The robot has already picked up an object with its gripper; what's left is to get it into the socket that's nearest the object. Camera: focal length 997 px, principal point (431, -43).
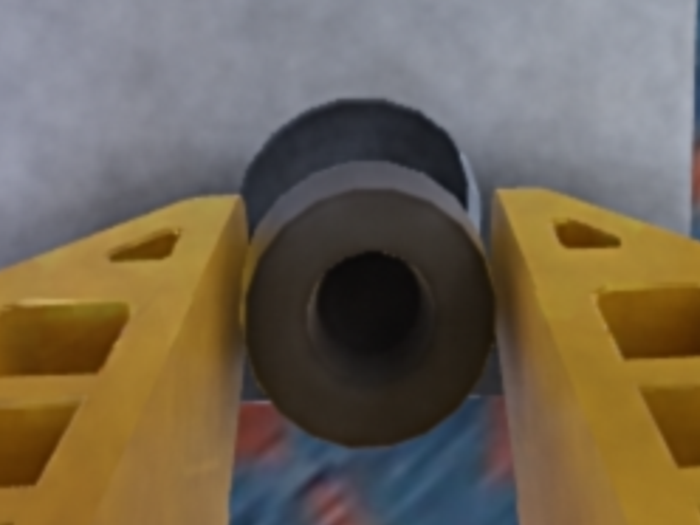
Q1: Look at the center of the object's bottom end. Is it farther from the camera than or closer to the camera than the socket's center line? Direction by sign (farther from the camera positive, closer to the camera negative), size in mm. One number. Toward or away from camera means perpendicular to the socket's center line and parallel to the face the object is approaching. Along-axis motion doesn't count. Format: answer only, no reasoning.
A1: +5.8

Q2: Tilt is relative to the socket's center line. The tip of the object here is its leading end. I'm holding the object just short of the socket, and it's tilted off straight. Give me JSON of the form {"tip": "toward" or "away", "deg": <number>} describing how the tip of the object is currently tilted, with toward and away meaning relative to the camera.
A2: {"tip": "away", "deg": 5}

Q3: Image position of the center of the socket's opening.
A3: (359, 220)

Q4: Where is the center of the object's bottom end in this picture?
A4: (365, 284)

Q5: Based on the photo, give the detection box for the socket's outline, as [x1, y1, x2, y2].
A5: [234, 98, 480, 343]

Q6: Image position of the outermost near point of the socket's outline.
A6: (337, 99)

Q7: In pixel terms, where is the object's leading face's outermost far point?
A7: (388, 408)

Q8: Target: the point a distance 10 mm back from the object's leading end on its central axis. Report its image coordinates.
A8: (370, 309)

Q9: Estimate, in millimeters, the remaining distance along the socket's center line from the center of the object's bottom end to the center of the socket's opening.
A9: 3.0 mm

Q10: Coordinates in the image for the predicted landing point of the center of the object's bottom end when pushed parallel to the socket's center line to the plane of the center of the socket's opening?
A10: (364, 274)
